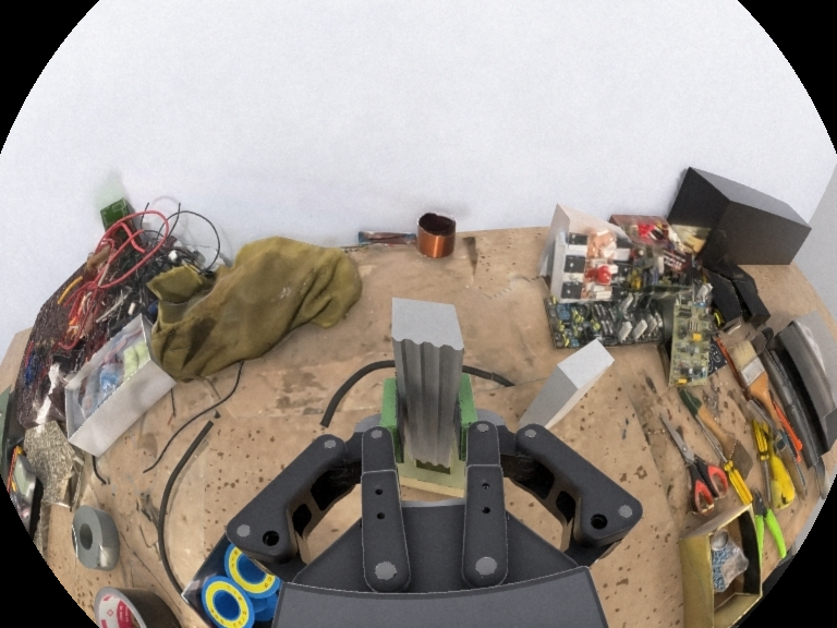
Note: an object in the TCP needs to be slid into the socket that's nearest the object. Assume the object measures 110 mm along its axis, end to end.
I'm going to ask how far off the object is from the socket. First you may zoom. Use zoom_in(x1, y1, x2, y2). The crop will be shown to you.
zoom_in(340, 320, 550, 530)
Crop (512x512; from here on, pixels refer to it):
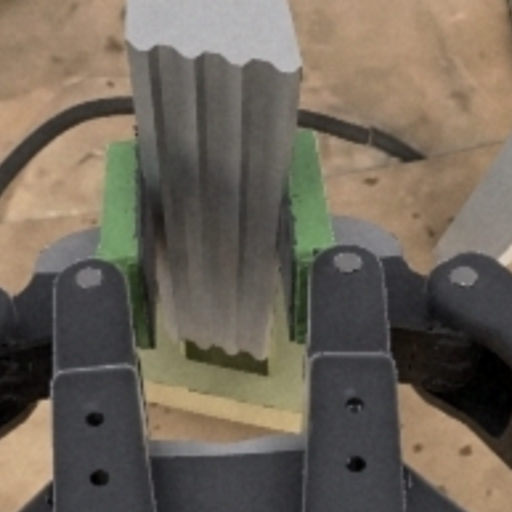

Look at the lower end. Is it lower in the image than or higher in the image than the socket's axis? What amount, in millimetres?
0.3 mm higher

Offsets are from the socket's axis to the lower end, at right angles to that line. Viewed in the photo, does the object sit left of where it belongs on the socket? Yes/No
Yes

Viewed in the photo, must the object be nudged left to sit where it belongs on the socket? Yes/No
No

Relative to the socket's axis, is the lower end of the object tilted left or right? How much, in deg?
0.1° left

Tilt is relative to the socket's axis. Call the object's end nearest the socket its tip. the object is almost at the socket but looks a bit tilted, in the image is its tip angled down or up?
its tip is angled down.

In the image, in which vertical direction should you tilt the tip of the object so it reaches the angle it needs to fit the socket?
Up
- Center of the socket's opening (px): (225, 321)
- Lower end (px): (212, 306)
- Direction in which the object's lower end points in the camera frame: [0.03, 0.78, 0.62]

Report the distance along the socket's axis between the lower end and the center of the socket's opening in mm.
Unclear from nearly end-on: roughly 12 to 36 mm. A side view would settle it.
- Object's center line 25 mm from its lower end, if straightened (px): (211, 279)
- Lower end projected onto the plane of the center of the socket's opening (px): (213, 320)
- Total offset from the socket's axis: 3.7 mm
